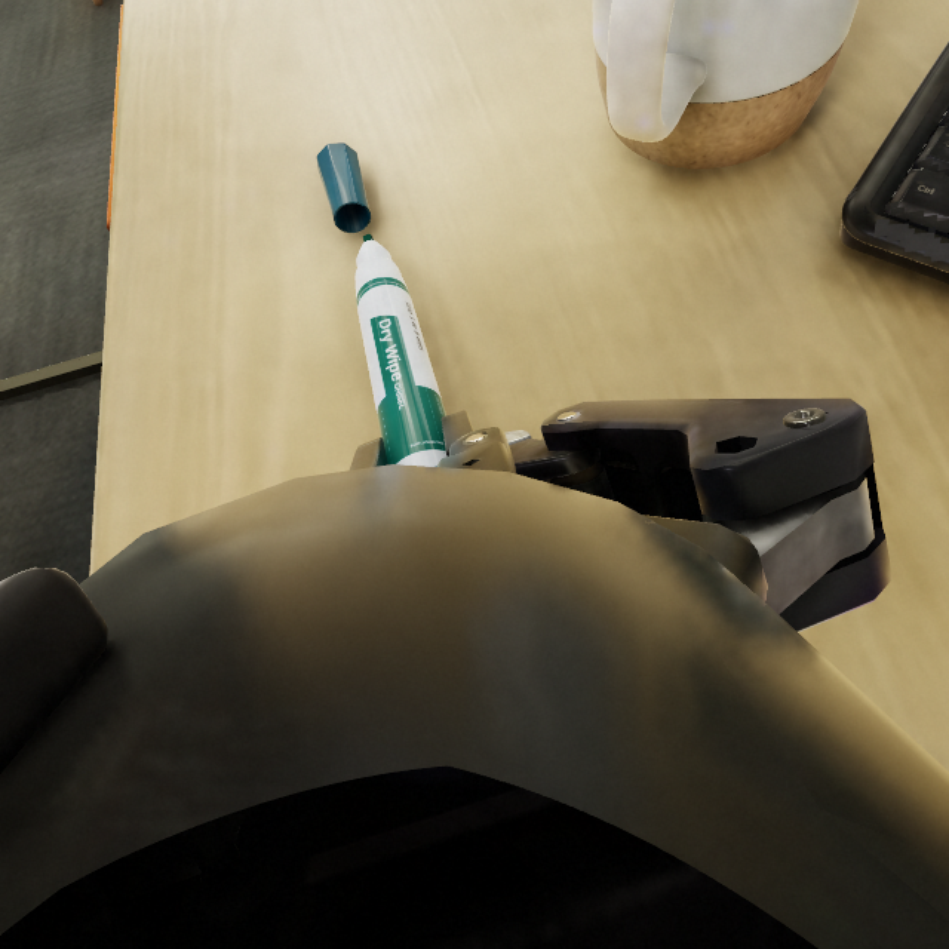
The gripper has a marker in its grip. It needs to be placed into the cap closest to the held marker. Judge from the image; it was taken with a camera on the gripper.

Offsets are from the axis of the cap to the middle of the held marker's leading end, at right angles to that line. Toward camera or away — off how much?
7.4 mm toward the camera.
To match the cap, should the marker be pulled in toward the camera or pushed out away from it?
Pushed out
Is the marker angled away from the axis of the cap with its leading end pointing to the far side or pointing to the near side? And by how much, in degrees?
Far side, 9 deg
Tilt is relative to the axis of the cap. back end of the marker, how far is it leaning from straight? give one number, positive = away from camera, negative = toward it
-9°
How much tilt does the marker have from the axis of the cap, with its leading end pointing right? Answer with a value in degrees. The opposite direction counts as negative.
1
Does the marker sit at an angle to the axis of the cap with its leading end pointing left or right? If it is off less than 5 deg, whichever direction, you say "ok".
ok
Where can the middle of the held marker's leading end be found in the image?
(368, 238)
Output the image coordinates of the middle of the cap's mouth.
(352, 217)
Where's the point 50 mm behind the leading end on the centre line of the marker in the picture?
(390, 325)
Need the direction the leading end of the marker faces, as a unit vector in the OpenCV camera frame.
[-0.23, -0.77, 0.60]
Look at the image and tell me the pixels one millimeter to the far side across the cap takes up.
2.2
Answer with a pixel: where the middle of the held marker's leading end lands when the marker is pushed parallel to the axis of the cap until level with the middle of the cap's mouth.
(357, 199)
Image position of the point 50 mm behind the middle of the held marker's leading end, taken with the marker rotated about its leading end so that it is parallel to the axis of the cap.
(397, 343)
